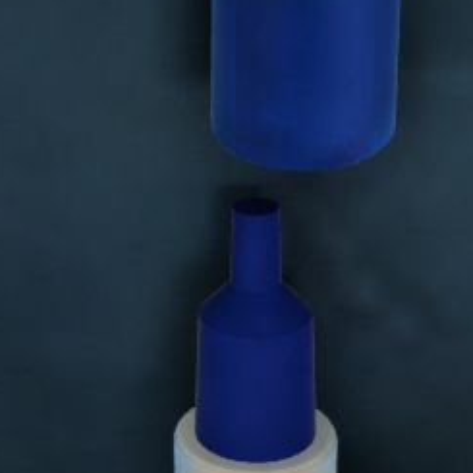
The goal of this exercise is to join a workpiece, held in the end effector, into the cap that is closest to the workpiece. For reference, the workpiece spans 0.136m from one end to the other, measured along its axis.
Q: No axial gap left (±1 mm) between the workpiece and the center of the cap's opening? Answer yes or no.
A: No
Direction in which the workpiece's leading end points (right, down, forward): [-0.04, -0.91, -0.41]
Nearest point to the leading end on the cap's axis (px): (299, 236)
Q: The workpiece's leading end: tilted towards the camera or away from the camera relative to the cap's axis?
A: Away
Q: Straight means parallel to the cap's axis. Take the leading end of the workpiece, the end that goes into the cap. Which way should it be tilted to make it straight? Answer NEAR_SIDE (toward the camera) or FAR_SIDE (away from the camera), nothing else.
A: NEAR_SIDE
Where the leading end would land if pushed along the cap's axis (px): (256, 94)
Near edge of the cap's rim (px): (303, 168)
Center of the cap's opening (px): (302, 122)
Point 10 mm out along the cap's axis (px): (300, 228)
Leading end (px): (255, 206)
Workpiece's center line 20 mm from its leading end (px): (255, 411)
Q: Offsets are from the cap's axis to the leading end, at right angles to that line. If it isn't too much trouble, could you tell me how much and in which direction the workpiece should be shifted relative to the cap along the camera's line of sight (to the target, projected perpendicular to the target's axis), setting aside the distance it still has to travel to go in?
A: 4.4 mm toward the camera
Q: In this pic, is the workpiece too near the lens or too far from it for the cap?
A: Too far
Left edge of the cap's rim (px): (217, 122)
